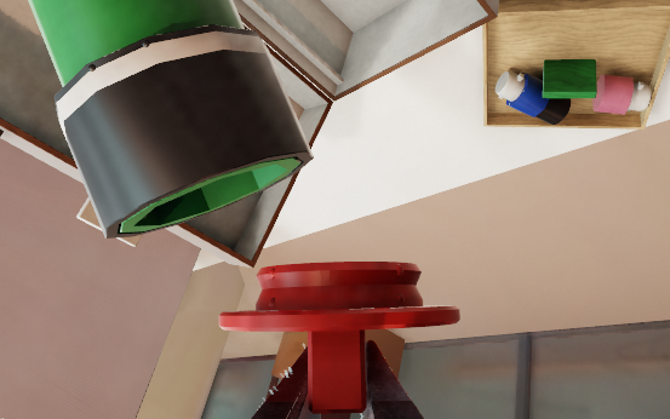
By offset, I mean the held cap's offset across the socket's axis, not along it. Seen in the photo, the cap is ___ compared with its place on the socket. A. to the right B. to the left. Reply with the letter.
A

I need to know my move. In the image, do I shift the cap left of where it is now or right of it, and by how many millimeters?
Left of it, 23.2 mm

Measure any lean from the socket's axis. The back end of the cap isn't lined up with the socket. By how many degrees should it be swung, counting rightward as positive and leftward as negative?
+22°

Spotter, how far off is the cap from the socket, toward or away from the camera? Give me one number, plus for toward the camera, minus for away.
+20.5 mm

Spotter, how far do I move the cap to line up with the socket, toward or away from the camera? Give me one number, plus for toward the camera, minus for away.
-20.5 mm

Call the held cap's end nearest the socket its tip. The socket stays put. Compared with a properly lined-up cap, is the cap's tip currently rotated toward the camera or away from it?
The tip is rotated 5° away from the camera.

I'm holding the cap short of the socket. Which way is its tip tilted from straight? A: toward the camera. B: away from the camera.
B
